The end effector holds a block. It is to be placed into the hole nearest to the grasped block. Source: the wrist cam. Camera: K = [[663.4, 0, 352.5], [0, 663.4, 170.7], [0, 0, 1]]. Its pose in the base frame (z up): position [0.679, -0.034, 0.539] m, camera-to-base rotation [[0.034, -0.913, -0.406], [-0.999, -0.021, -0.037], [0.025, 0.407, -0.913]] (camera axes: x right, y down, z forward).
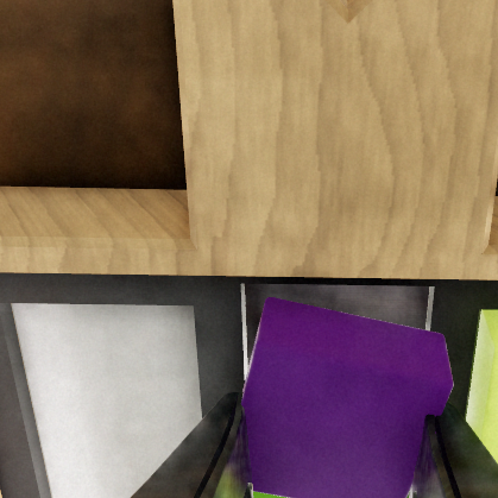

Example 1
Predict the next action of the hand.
Twist the block 12.7° anticlockwise, as seen from its back end. Then guide it straight in.
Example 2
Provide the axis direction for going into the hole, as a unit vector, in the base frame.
[0.00, 0.00, -1.00]
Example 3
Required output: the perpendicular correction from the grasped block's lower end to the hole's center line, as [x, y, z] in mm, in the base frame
[0.0, -0.1, 0.0]
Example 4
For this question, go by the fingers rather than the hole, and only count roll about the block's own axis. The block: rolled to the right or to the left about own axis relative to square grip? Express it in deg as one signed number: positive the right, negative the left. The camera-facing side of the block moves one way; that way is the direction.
+12.5
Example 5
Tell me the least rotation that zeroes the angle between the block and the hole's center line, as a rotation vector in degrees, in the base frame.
[2, 1, 0]
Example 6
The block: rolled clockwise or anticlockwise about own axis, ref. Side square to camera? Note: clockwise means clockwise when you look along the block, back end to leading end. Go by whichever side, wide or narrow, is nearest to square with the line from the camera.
clockwise
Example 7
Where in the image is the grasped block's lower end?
(335, 382)
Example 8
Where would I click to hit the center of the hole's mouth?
(335, 362)
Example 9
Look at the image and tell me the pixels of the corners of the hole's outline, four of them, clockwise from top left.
(239, 282), (435, 285), (420, 432), (245, 430)
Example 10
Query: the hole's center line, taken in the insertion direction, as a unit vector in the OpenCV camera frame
[-0.03, -0.41, 0.91]
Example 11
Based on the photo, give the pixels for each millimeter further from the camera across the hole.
4.9
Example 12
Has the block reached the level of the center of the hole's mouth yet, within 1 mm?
no
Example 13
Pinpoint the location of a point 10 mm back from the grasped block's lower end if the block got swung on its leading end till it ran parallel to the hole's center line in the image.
(335, 431)
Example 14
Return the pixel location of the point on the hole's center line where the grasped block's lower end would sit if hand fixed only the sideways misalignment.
(335, 382)
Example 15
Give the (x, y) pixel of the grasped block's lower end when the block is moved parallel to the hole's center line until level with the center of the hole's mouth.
(335, 361)
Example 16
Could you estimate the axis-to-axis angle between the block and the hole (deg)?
1.7
